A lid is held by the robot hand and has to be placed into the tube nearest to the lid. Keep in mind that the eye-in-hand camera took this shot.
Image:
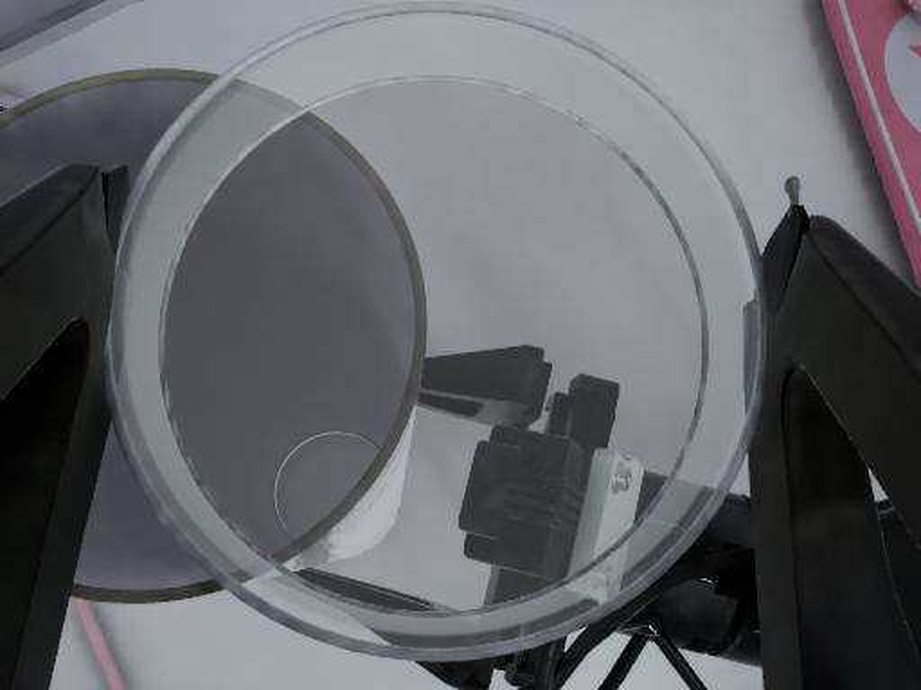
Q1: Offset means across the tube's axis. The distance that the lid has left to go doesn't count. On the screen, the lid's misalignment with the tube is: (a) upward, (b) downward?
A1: (b) downward
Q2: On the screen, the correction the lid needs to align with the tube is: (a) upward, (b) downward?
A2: (a) upward
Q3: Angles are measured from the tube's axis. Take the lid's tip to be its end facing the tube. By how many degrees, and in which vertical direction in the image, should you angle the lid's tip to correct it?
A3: 2° down
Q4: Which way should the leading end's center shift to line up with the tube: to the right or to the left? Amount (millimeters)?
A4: Left, 33.3 mm
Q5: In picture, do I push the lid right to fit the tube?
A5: No
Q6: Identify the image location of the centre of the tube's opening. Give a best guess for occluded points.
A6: (152, 320)
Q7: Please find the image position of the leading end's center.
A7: (436, 335)
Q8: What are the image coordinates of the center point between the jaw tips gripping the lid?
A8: (445, 242)
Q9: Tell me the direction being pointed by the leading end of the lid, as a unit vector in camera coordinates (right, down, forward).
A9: [-0.05, 0.16, 0.99]
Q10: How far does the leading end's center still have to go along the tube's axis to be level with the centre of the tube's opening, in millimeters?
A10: 8.1 mm
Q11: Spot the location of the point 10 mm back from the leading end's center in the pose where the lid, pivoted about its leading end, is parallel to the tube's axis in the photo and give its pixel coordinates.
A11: (440, 314)
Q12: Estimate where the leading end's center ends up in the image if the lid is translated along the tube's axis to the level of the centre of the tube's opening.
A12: (434, 349)
